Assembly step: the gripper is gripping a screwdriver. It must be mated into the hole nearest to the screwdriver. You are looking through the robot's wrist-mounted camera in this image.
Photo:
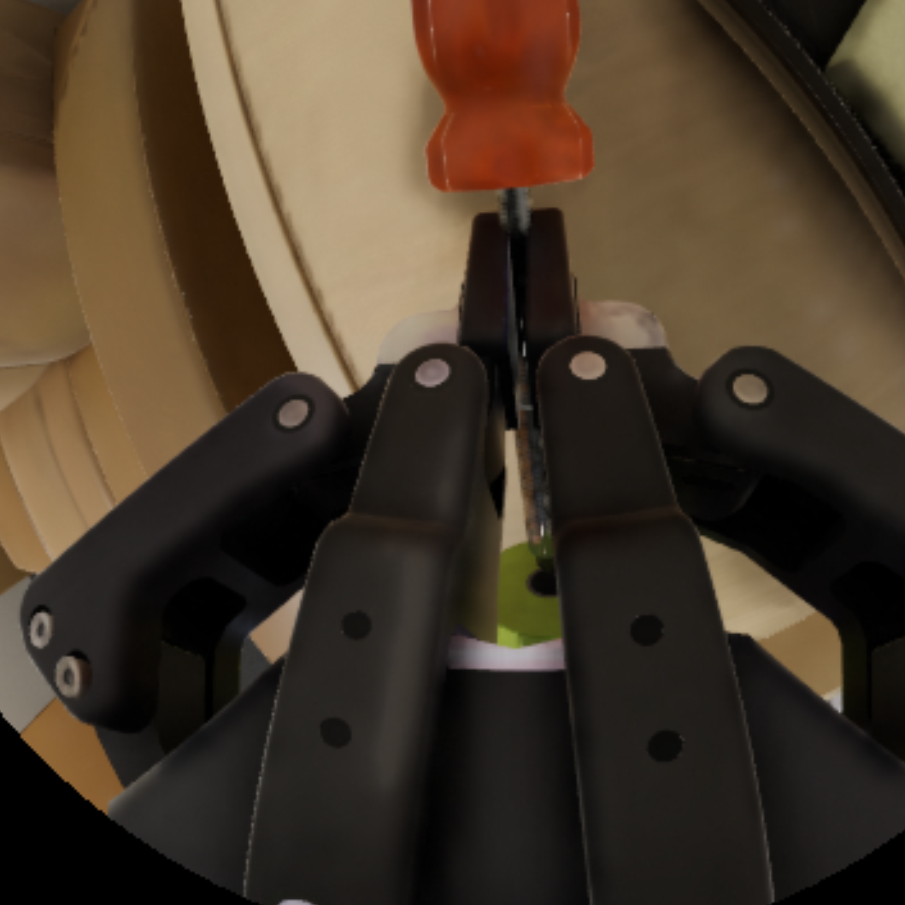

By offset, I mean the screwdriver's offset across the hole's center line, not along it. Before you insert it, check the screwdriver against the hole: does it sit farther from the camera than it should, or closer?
Farther
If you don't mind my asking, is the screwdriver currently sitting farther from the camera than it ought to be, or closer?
farther
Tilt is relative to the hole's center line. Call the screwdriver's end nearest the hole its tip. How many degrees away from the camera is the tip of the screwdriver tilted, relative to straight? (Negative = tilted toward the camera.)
9°
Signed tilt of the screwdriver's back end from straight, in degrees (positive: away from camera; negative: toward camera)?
-9°
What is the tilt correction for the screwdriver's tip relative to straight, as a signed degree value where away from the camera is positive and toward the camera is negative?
-9°
